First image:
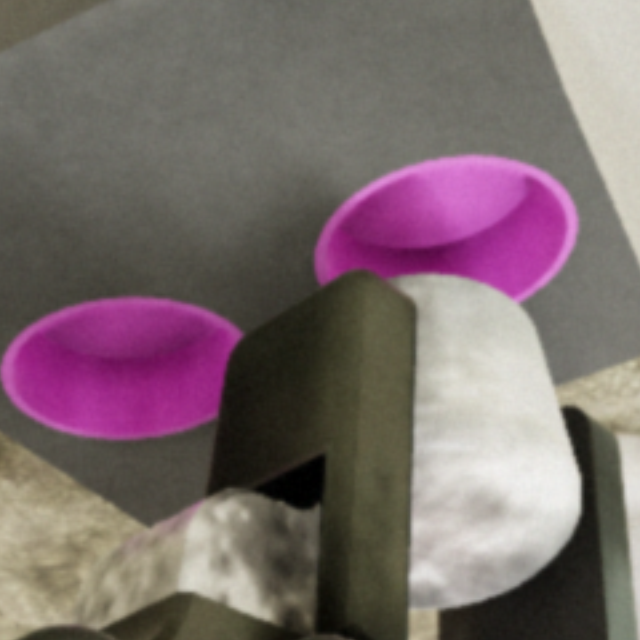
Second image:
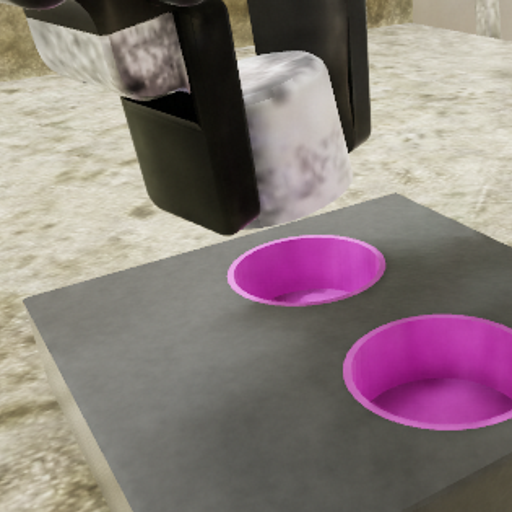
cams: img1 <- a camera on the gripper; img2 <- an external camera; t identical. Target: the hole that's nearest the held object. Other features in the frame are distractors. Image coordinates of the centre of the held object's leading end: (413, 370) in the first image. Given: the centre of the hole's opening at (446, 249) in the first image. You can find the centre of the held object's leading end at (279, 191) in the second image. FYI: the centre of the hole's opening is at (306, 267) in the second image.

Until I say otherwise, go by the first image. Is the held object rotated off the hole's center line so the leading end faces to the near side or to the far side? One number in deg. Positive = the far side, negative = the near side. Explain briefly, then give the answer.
Leading end at (413, 370)
20 mm back along its center line: (439, 517)
If it were straight, that would be at (445, 536)
The difference has a component of 16.5 px to the near side
At about 4.44 px/mm, that's 16.5 / 4.44 = 3.7 mm
Its back end leans asin(3.7 / 20) = 11° that way, so its leading end points to the far side
Answer: 11
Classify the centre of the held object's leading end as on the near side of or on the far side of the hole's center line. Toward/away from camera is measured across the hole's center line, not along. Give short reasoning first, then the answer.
The first image: leading end at (413, 370), hole at (446, 249)
The second image: leading end at (279, 191), hole at (306, 267)
Let g be the gap along the axis, d the offset away from the first image's camera, and s the offset to the right in the first image
s ≈ -6.9 mm
In the first image it looks 12.2 mm out along the axis: 0.78 g + 0.62 d + 0.02 s = 12.2
In the second image it looks -3.8 mm across the axis (right is positive): 0.98 d - 0.21 s = -3.8
Solving: g = 20.1 mm, d = -5.4 mm
Answer: Near side
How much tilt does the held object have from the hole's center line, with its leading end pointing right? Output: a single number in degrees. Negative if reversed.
0
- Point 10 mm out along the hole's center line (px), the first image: (462, 313)
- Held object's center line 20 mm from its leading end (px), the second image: (246, 87)
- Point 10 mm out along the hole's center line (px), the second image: (302, 223)
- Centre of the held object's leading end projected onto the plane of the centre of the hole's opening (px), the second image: (289, 285)
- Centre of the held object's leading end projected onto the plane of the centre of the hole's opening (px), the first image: (386, 235)
